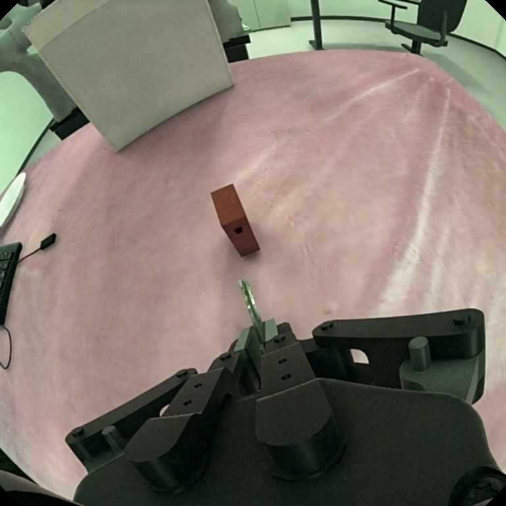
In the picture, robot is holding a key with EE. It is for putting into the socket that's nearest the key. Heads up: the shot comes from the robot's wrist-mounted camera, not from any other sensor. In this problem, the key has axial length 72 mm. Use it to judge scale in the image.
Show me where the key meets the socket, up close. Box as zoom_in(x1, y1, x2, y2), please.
zoom_in(170, 200, 310, 340)
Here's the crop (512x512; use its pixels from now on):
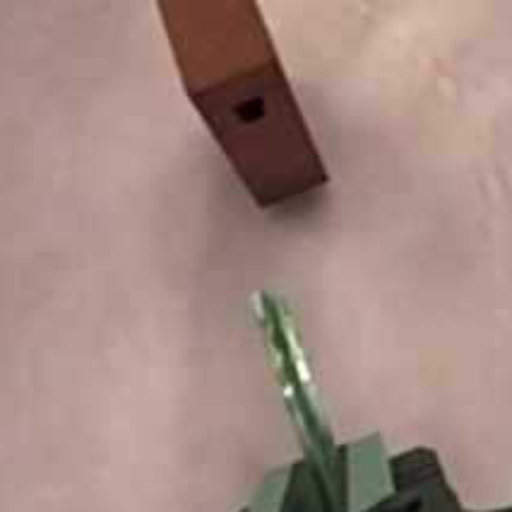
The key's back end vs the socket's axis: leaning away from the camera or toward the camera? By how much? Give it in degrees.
5 degrees away
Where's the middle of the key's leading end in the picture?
x=265, y=290
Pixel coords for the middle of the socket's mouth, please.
x=251, y=111
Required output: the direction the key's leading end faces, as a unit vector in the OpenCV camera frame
[-0.33, -0.87, 0.35]
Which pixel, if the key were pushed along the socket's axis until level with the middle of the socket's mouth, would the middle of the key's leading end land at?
x=211, y=132
